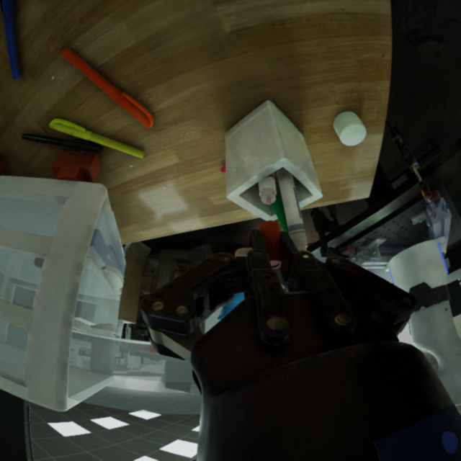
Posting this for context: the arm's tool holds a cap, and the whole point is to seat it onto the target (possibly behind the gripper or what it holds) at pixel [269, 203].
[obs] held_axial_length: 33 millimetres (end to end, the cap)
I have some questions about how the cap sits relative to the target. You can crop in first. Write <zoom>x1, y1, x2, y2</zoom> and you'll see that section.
<zoom>210, 180, 310, 280</zoom>
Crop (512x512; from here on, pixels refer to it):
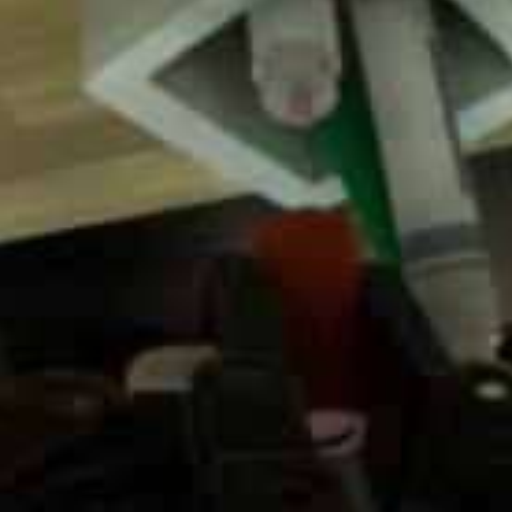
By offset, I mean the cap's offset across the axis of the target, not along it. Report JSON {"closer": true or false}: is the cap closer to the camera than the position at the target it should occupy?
{"closer": false}
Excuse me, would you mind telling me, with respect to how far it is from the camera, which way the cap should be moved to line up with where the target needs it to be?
Nearer the camera
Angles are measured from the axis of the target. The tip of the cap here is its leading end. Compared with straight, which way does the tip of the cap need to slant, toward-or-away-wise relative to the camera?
Toward the camera
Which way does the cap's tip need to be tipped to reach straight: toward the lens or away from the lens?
Toward the lens, by 7°.
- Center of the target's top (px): (302, 122)
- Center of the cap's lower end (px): (302, 239)
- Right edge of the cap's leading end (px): (355, 233)
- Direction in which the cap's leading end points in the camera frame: [0.02, -0.80, 0.60]
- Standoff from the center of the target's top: 18.7 mm
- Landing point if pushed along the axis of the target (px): (290, 137)
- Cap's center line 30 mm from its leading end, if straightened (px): (323, 426)
